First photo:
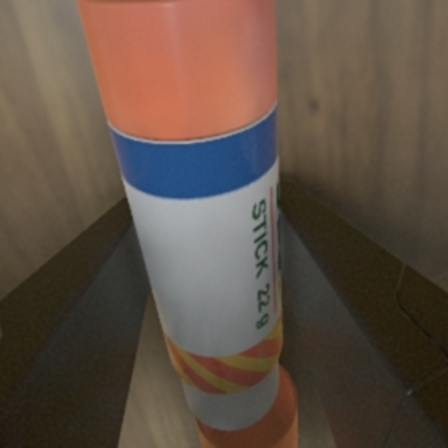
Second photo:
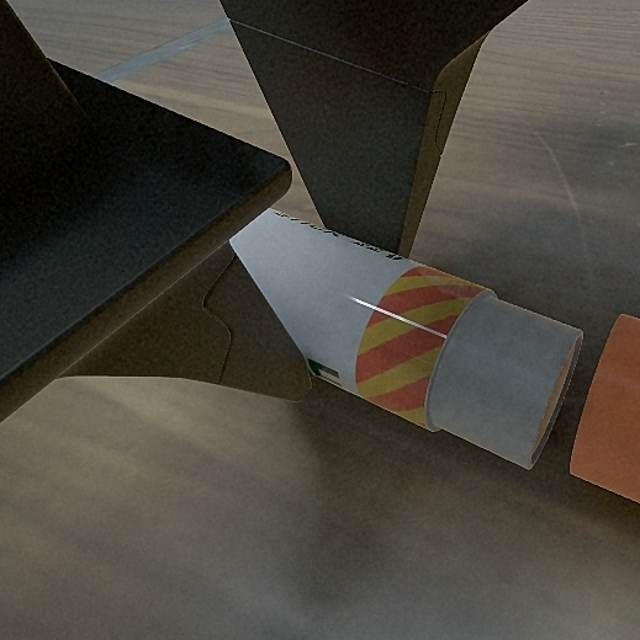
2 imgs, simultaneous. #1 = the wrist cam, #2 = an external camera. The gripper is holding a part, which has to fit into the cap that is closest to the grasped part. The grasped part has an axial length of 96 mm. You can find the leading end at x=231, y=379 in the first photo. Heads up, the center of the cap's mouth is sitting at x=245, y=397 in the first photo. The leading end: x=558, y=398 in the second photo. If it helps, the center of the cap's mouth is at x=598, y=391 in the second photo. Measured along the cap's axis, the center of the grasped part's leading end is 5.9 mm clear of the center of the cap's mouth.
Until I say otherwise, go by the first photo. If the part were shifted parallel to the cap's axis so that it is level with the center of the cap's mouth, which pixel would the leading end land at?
x=233, y=393

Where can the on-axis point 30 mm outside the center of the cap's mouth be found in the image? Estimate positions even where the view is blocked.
x=236, y=316

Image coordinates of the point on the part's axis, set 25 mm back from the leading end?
x=222, y=317

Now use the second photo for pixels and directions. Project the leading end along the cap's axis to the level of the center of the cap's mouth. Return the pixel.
x=591, y=411

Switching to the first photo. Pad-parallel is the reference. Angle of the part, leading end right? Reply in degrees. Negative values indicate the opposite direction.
0

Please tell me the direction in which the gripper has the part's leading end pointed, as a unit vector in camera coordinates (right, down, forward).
[0.07, 0.85, 0.53]

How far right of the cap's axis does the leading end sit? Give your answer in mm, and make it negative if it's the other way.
-3.0

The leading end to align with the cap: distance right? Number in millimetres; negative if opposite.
+3.0

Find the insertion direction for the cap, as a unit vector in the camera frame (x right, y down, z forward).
[0.07, 0.89, 0.45]

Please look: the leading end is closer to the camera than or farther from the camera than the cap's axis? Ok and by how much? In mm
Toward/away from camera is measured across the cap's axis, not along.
1.6 mm farther

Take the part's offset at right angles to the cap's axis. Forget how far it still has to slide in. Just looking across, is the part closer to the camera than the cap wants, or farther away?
farther away

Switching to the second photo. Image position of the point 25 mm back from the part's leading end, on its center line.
x=431, y=345

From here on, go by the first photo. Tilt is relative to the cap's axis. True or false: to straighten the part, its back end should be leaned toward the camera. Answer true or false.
false

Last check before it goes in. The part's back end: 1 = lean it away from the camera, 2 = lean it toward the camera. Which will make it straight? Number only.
1

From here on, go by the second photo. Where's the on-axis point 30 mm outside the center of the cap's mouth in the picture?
x=444, y=335
